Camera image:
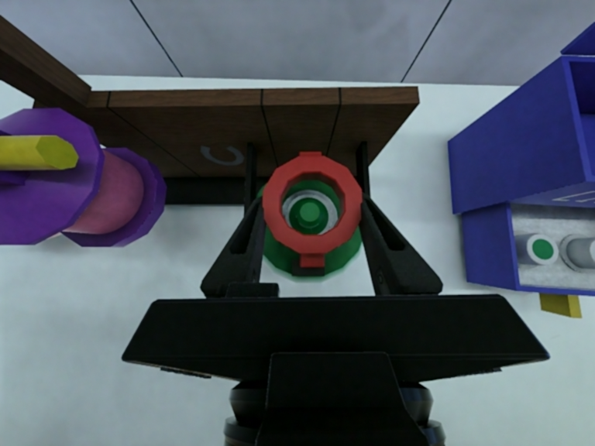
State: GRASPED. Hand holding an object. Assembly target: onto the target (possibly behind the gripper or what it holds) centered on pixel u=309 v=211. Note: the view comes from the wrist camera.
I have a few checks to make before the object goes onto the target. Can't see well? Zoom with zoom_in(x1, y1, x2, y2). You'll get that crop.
zoom_in(230, 120, 380, 270)
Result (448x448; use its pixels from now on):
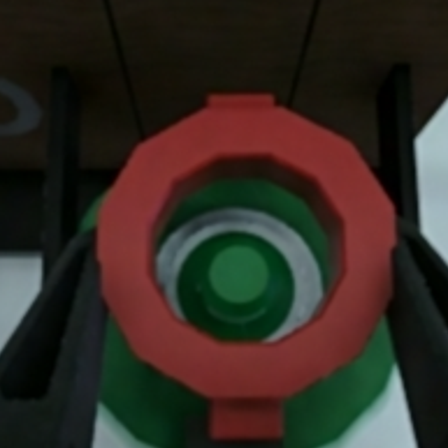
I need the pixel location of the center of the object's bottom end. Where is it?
(242, 261)
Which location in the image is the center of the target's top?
(239, 273)
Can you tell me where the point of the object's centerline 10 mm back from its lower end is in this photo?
(244, 251)
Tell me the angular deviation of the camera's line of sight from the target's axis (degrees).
13.0°
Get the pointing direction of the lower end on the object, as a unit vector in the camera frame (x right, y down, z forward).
[0.02, 0.14, 0.99]
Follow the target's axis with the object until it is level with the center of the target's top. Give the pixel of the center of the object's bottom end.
(241, 265)
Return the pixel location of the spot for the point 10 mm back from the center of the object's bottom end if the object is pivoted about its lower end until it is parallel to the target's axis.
(244, 250)
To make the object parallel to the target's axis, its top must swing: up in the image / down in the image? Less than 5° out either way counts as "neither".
neither
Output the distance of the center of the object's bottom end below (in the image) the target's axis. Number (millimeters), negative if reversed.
-2.1
